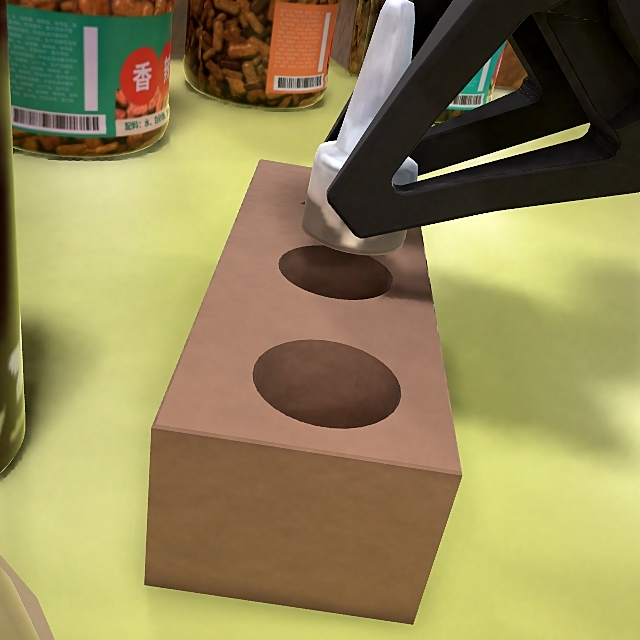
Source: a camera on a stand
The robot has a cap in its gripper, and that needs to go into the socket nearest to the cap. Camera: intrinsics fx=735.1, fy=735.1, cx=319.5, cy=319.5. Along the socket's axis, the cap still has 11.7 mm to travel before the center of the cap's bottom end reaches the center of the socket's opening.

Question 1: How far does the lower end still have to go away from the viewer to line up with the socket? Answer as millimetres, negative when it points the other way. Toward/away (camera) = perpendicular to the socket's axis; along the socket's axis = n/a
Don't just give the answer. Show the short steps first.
Lower end at [352, 233], socket at [336, 270]
Gap along the axis ≈ 11.7 mm
Pushed straight in, it lands at [345, 272]
Its miss has a component of 0.6 px away from the viewer
Scale that way ≈ 1.6 px/mm
Offset = 0.6 / 1.6 = 0.4 mm
So: -0.4
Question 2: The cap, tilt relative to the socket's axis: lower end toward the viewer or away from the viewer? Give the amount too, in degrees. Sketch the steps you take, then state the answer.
Lower end at [352, 233]
50 mm back along its center line: [393, 38]
If it were straight, that would be at [389, 38]
The difference has a component of 0.6 px away from the viewer
At about 0.68 px/mm, that's 0.6 / 0.68 = 0.9 mm
Its back end leans asin(0.9 / 50) = 1° that way, so its lower end points toward the viewer
So: Toward, 1°
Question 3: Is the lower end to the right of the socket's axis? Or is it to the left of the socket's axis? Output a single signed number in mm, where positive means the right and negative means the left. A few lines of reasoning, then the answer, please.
Lower end at [352, 233], socket at [336, 270]
Gap along the axis ≈ 11.7 mm
Pushed straight in, it lands at [345, 272]
Its miss has a component of 9.0 px to the right
Scale that way ≈ 3.63 px/mm
Offset = 9.0 / 3.63 = 2.5 mm
So: 2.5
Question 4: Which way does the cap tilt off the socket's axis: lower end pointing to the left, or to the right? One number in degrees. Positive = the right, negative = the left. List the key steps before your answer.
Lower end at [352, 233]
50 mm back along its center line: [393, 38]
If it were straight, that would be at [389, 38]
The difference has a component of 4.5 px to the right
At about 4.28 px/mm, that's 4.5 / 4.28 = 1.1 mm
Its back end leans asin(1.1 / 50) = 1° that way, so its lower end points to the left
So: -1
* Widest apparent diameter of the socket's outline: 116 px
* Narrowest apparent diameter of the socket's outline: 51 px
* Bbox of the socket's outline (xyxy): [278, 245, 393, 299]
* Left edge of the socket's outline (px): [278, 260]
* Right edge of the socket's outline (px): [393, 281]
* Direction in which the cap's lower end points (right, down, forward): [-0.17, 0.86, 0.49]
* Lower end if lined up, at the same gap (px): [343, 232]
